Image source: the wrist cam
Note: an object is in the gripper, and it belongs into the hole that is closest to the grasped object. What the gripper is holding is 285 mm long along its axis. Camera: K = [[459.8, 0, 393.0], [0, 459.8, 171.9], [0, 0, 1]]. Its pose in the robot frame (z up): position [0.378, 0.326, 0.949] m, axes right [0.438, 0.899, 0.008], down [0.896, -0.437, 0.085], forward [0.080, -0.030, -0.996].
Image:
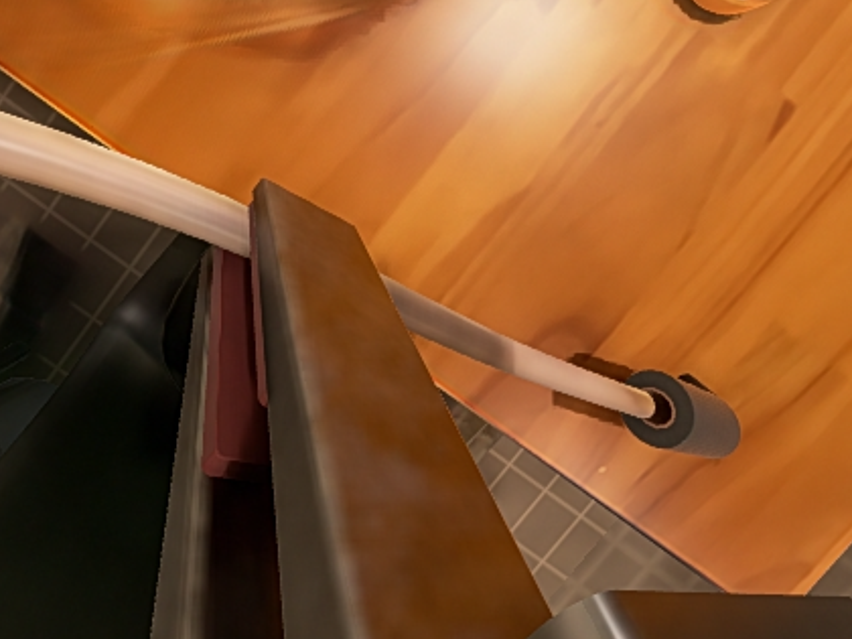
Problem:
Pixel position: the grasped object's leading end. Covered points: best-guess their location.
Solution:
[642, 404]
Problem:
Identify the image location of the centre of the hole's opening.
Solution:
[654, 407]
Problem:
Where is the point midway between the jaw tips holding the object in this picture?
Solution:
[282, 244]
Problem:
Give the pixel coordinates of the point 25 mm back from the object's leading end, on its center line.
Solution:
[604, 391]
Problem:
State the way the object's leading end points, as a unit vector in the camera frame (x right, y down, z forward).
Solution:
[0.76, 0.41, 0.51]
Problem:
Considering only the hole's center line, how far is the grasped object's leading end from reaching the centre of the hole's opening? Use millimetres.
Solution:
16.0 mm
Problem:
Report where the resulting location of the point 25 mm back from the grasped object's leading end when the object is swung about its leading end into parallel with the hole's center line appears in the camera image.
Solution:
[609, 393]
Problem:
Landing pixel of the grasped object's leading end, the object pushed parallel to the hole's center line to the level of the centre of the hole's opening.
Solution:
[660, 409]
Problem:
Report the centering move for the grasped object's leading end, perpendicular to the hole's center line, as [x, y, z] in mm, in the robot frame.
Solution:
[-0.5, -1.1, -1.7]
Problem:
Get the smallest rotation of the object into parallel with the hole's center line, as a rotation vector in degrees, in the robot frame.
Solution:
[-2, 3, -1]
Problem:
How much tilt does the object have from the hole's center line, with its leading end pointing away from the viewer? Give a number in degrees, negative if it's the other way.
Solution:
-4
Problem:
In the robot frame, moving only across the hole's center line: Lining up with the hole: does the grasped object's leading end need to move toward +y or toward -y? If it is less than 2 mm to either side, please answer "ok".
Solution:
ok
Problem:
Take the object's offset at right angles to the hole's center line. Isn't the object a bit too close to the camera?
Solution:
Yes
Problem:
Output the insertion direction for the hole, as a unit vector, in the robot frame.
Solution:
[0.73, 0.45, -0.52]
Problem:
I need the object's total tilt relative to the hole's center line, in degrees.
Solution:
4
